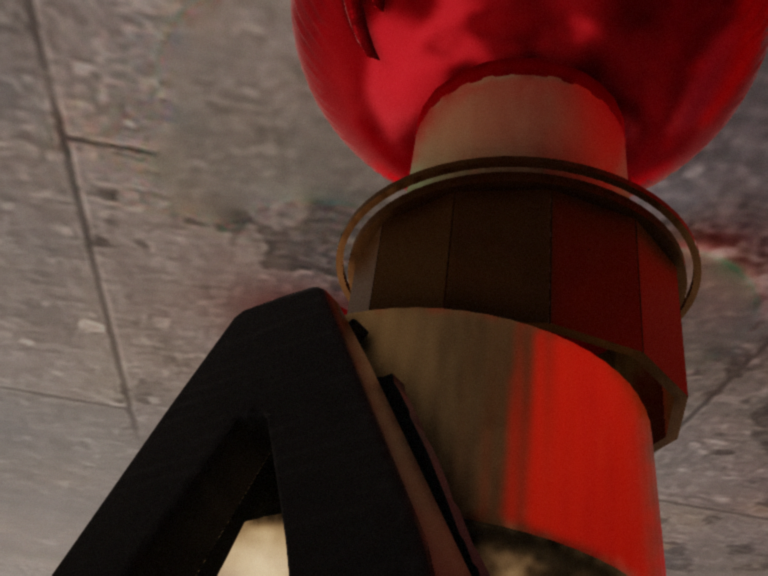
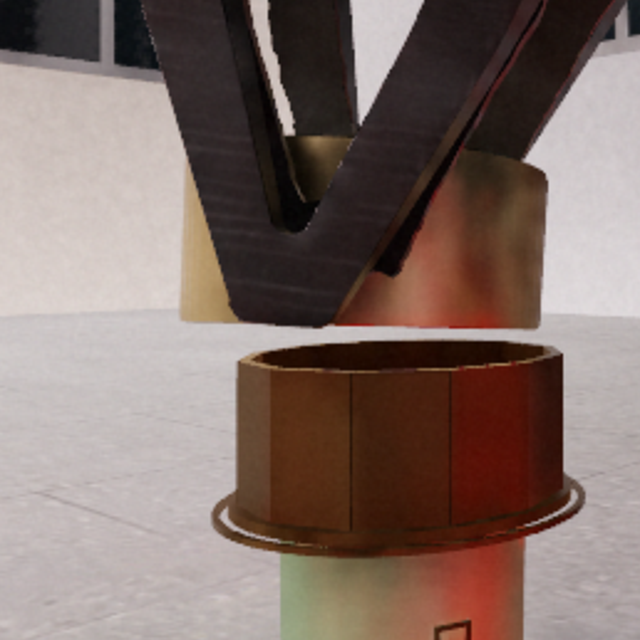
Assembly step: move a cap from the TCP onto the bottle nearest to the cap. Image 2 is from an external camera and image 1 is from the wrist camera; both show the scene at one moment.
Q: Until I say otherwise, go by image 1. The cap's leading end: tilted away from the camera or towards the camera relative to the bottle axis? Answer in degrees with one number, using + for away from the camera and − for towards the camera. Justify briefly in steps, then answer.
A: If it were straight, the cap would be seen about 65° from end-on
It's seen about 60° from end-on
Its back end leans 65 - 60 = 5° towards the camera, so its leading end points away from the camera
Answer: 5
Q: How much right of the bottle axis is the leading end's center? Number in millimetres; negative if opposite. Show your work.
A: Leading end at (443, 428), bottle at (505, 413)
Gap along the axis ≈ 3.2 mm
Pushed straight on, it lands at (445, 404)
Its miss has a component of 60.5 px left
Scale that way ≈ 8.29 px/mm
Offset = 60.5 / 8.29 = 7.3 mm
Answer: -7.3
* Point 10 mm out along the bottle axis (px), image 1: (501, 491)
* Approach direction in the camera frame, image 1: [0.12, -0.82, 0.56]
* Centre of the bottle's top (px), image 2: (406, 352)
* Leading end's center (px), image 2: (367, 326)
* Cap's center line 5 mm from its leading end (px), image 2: (368, 290)
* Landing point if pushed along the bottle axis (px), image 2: (367, 349)
